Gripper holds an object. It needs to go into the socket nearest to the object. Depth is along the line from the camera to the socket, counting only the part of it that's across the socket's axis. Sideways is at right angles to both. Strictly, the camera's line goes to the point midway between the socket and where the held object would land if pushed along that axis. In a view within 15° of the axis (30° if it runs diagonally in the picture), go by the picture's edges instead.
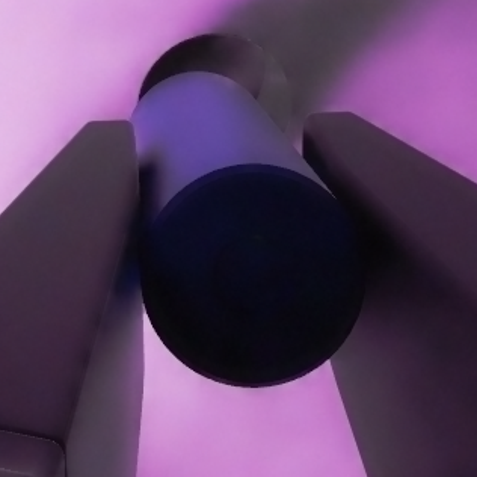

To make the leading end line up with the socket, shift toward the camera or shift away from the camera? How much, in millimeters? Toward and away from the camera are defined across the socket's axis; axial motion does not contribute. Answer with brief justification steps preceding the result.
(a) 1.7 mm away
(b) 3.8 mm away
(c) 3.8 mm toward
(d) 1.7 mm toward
Leading end at (197, 142), socket at (214, 108)
Gap along the axis ≈ 2.8 mm
Pushed straight in, it lands at (193, 133)
Its miss has a component of 14.7 px away from the camera
Scale that way ≈ 8.55 px/mm
Offset = 14.7 / 8.55 = 1.7 mm
=> d

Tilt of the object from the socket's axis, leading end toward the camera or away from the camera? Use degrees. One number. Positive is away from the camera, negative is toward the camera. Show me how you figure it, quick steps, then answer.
If it were straight, the object would be seen about 23° from end-on
It's seen about 12° from end-on
Its rear end leans 23 - 12 = 11° toward the camera, so its leading end points away from the camera
=> +11
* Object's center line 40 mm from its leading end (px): (239, 242)
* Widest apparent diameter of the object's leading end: 145 px
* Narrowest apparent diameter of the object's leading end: 143 px
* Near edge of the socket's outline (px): (185, 40)
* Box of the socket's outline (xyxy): [139, 34, 289, 179]
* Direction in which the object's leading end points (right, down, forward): [0.00, -0.03, 1.00]
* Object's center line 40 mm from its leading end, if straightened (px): (275, 333)
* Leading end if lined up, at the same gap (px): (219, 116)
